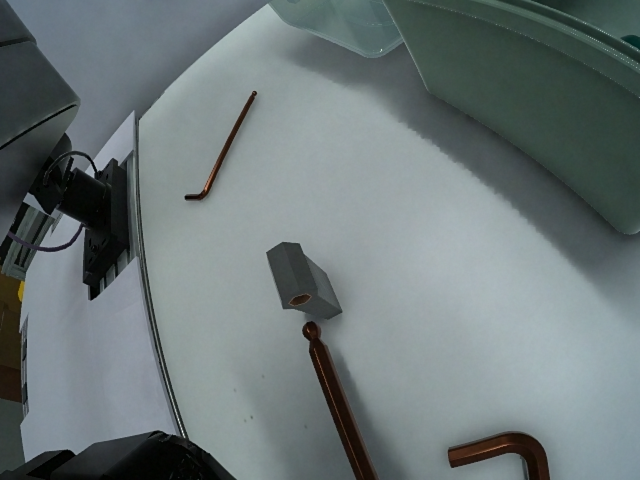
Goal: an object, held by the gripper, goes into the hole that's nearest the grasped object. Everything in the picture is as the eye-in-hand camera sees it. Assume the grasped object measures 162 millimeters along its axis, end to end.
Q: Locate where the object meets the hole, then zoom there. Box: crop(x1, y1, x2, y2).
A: crop(260, 270, 390, 400)
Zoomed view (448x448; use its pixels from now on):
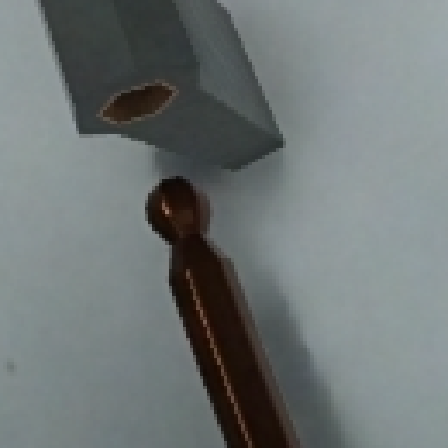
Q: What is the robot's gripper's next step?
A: It's lined up and straight, so slide it straight in.
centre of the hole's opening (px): (138, 103)
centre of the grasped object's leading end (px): (169, 182)
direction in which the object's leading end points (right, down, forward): [-0.32, -0.78, 0.53]
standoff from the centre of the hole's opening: 12.5 mm
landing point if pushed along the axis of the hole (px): (139, 102)
